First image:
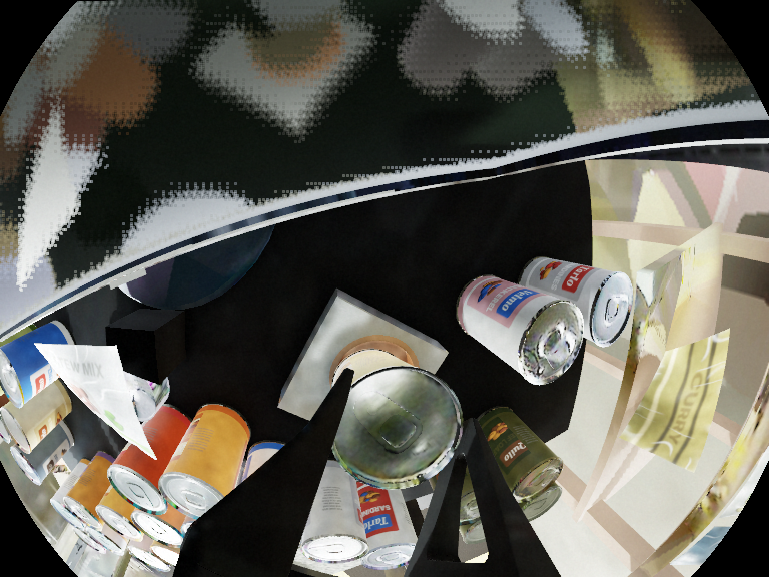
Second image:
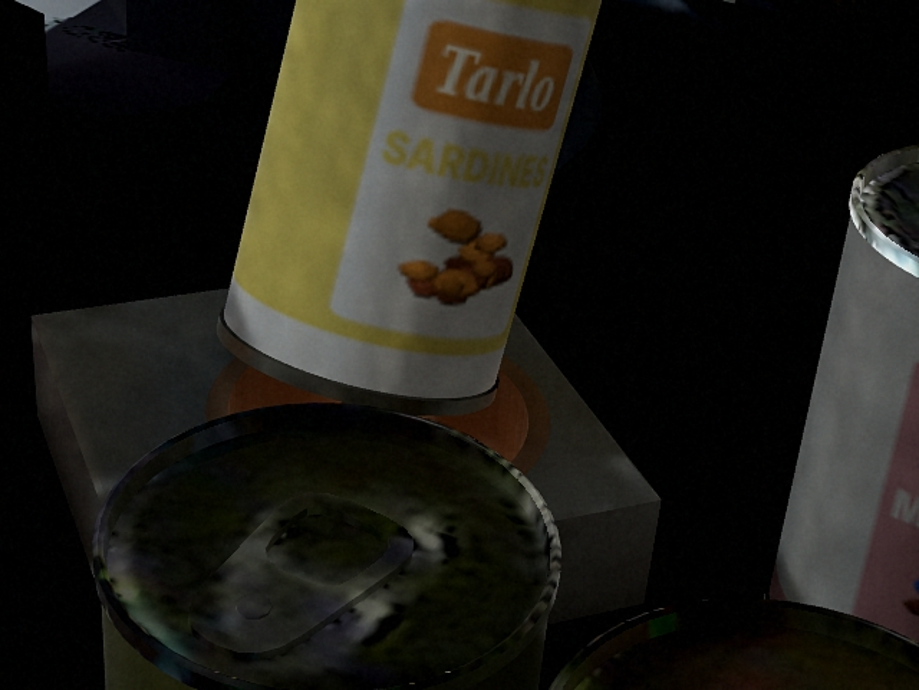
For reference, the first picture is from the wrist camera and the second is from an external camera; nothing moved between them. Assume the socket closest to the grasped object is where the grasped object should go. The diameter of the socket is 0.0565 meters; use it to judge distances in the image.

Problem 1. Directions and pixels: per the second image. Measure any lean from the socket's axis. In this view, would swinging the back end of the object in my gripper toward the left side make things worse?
No

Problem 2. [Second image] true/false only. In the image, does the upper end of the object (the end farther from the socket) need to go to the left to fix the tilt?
true

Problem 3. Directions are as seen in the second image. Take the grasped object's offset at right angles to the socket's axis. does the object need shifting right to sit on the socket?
yes

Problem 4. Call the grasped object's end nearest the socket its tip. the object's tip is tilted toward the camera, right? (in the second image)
yes

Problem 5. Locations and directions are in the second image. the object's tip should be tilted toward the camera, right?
no

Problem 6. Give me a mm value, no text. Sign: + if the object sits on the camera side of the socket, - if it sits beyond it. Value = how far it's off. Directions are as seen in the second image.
-2
